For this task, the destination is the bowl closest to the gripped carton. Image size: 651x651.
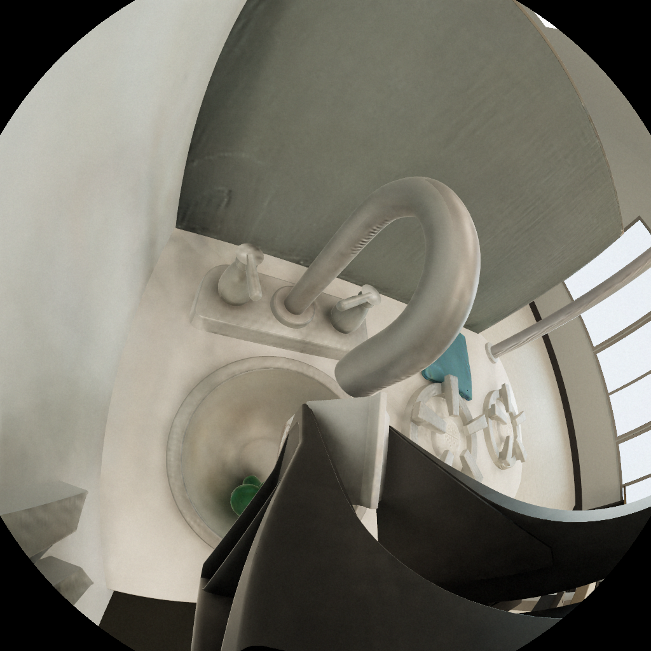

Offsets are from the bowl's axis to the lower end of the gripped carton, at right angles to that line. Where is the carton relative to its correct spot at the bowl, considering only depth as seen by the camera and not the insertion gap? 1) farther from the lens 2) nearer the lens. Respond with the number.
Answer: 1
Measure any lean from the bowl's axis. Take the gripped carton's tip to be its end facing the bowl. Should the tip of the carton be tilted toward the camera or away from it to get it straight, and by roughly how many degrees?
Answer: Toward the camera, 13°
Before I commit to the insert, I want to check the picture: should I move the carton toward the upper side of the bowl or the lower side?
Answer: Move it toward the lower side in the picture.
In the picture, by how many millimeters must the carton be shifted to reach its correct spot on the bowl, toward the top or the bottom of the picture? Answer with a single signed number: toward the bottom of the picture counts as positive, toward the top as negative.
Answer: +4.1 mm
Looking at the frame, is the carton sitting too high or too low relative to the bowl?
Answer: Too high
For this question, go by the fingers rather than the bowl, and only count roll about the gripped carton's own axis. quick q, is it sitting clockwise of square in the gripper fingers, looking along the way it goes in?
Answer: no
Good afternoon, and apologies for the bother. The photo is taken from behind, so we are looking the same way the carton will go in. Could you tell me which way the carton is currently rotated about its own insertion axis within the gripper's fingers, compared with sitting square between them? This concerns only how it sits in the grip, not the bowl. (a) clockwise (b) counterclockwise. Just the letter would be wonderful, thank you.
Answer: b
